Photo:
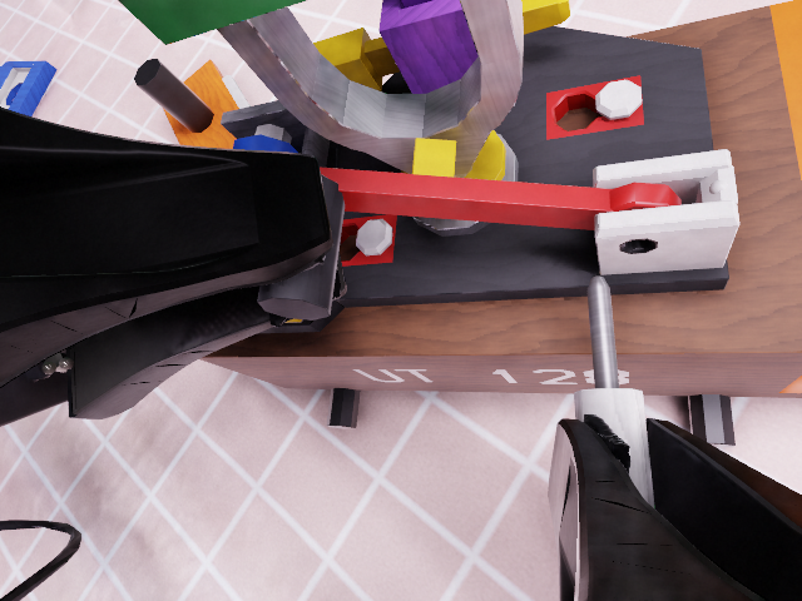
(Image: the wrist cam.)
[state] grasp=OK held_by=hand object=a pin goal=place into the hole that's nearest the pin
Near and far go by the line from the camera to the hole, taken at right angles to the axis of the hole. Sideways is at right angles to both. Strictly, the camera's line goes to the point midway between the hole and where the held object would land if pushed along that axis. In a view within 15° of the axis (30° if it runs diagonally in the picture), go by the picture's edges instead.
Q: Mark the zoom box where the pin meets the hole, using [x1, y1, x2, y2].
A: [480, 220, 710, 450]
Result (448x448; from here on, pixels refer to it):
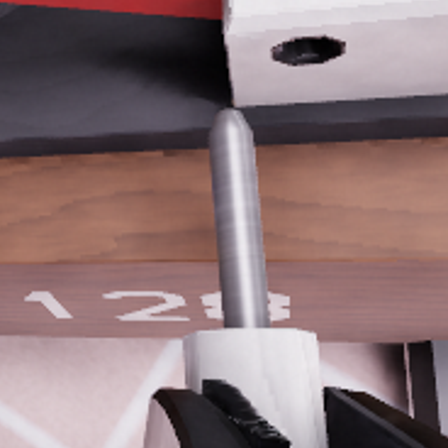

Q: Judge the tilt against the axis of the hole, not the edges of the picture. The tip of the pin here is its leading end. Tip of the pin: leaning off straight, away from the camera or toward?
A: Toward
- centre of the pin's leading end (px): [228, 111]
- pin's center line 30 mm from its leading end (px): [250, 369]
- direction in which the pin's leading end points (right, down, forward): [0.02, -0.96, 0.27]
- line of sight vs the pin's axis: 73°
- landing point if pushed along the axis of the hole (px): [226, 56]
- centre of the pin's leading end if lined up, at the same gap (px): [311, 107]
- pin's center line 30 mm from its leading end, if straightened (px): [237, 367]
